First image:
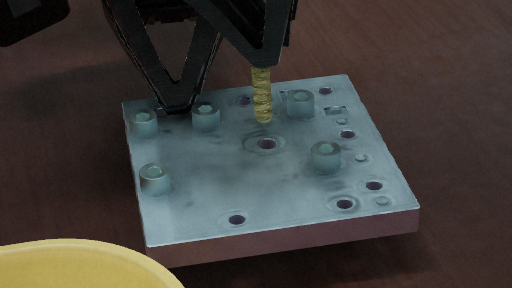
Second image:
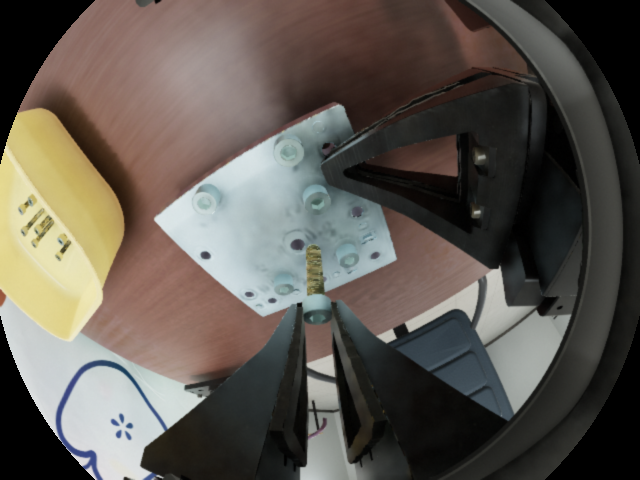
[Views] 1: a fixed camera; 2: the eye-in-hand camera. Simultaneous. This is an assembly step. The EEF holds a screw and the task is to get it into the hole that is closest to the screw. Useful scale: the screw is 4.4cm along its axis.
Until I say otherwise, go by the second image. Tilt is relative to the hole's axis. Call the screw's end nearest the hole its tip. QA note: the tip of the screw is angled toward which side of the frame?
Right
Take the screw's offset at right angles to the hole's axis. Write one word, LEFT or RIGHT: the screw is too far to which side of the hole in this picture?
RIGHT
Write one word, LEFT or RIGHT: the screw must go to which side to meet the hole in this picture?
LEFT
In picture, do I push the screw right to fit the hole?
No
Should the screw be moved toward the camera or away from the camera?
away from the camera
